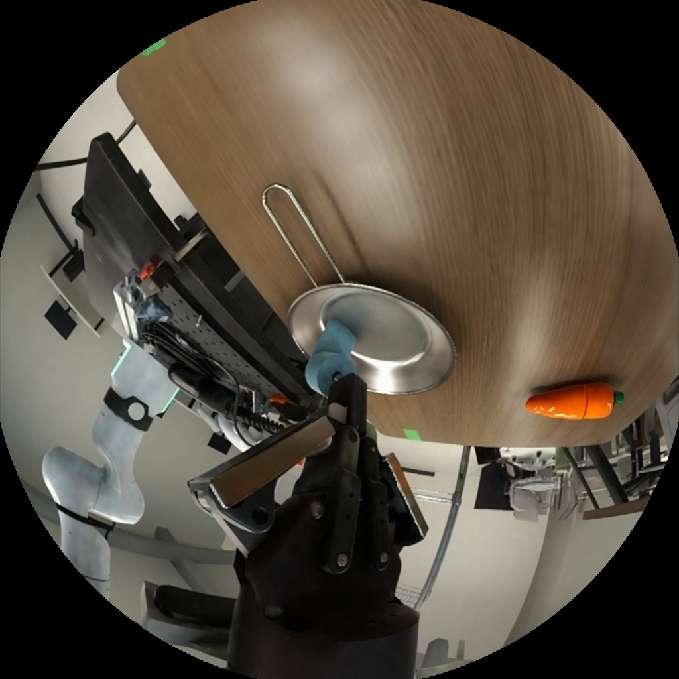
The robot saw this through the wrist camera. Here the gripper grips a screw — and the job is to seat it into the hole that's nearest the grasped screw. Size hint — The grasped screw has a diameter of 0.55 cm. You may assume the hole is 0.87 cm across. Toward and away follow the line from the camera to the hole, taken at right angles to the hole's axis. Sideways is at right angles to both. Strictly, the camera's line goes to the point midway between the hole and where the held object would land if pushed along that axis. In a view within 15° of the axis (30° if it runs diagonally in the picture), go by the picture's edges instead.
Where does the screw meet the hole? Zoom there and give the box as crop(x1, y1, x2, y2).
crop(270, 330, 370, 430)
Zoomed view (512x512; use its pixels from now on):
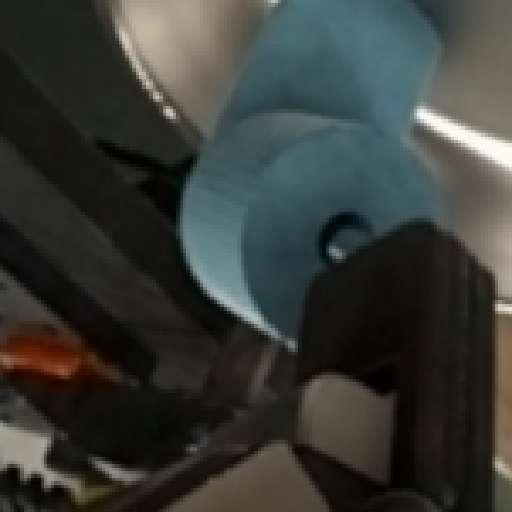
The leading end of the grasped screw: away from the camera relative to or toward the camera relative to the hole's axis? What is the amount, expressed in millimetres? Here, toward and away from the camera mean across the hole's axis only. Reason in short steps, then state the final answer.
Leading end at [346, 247], hole at [347, 242]
Gap along the axis ≈ 3.9 mm
Pushed straight in, it lands at [333, 242]
Its miss has a component of 12.2 px toward the camera
Scale that way ≈ 6.48 px/mm
Offset = 12.2 / 6.48 = 1.9 mm
Answer: 1.9 mm toward
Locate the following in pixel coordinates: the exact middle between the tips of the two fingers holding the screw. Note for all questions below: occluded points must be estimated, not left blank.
[389, 274]
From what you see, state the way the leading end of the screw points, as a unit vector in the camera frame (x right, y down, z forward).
[-0.42, -0.12, 0.90]
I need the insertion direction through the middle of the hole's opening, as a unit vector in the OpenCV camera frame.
[-0.45, -0.03, 0.89]
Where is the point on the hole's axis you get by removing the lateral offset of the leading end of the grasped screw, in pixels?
[359, 247]
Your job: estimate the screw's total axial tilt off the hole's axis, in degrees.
5
